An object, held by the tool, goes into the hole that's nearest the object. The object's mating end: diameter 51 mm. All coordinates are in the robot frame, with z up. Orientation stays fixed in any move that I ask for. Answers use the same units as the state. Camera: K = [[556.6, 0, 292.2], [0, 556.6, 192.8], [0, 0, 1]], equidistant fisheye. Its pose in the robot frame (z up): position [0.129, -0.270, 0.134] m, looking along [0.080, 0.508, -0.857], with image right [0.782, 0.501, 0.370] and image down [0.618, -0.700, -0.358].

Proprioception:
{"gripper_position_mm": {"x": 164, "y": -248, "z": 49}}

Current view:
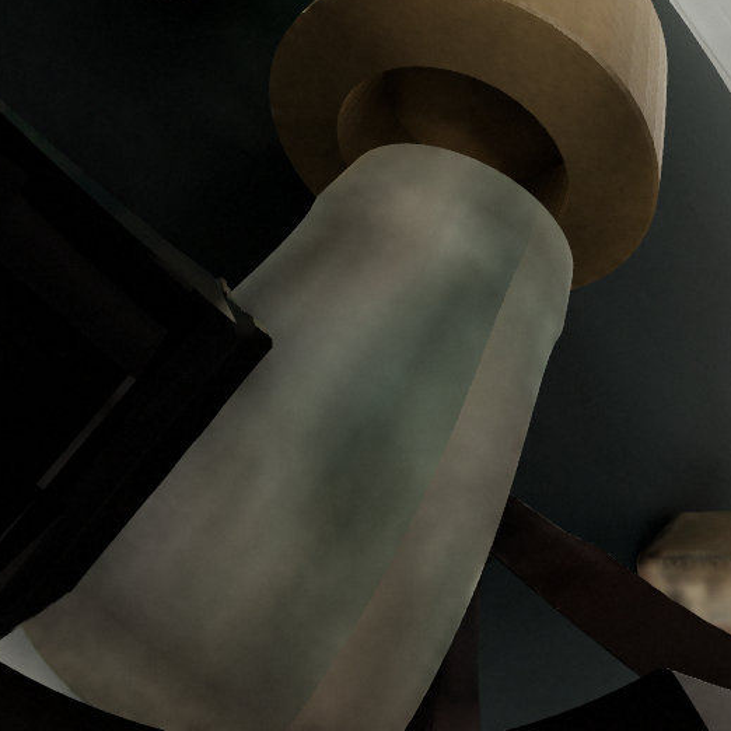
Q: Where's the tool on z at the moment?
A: 49 mm
